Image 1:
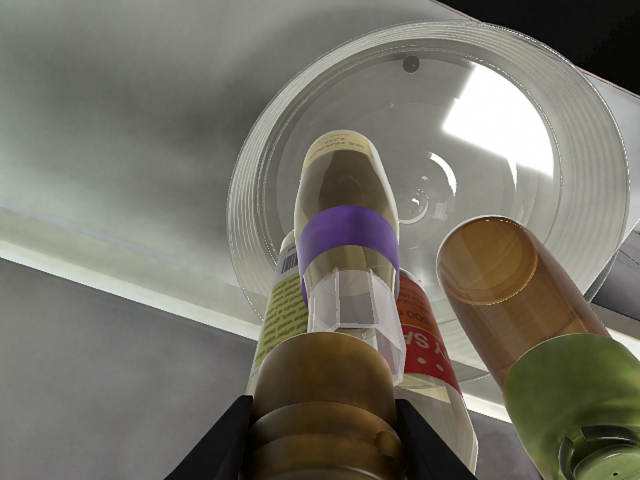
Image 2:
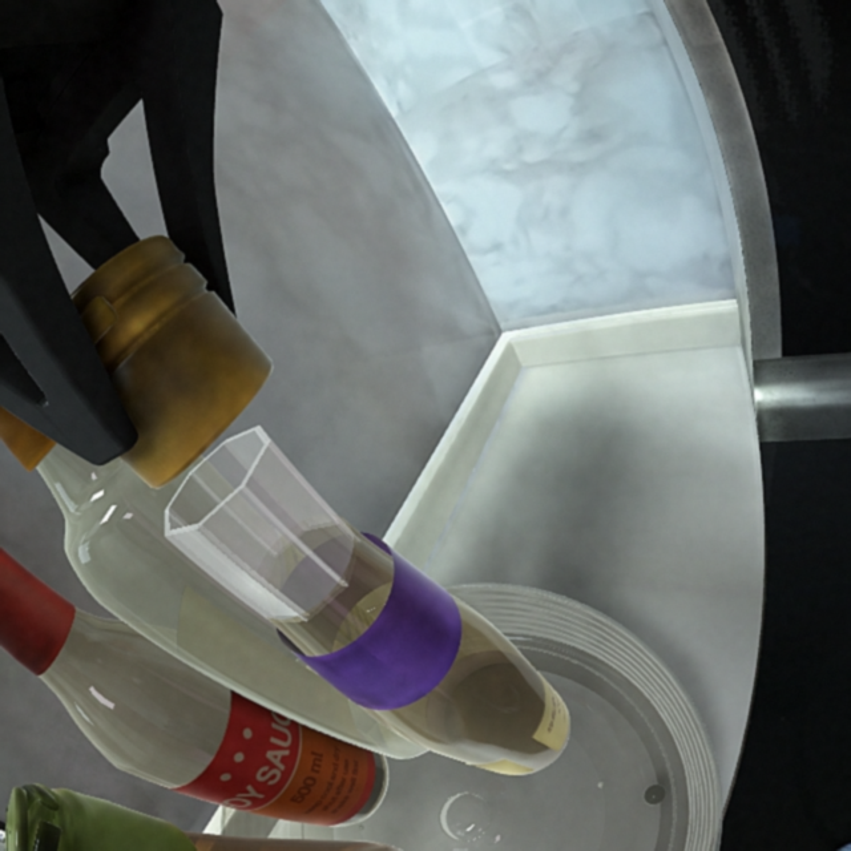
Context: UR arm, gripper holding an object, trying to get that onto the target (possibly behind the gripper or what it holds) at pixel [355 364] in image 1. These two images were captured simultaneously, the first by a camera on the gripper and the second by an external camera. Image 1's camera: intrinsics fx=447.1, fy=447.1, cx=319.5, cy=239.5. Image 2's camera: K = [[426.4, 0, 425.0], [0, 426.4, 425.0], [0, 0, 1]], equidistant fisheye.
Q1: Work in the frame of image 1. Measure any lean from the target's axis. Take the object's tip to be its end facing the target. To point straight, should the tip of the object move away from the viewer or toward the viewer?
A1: away
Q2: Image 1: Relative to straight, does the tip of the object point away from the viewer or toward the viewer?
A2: toward
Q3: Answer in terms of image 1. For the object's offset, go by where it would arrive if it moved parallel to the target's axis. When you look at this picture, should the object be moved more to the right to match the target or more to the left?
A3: right
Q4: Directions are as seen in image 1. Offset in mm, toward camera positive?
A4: 1 mm
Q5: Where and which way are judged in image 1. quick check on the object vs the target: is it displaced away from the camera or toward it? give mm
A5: toward the camera, 1 mm
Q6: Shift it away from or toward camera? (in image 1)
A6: Away
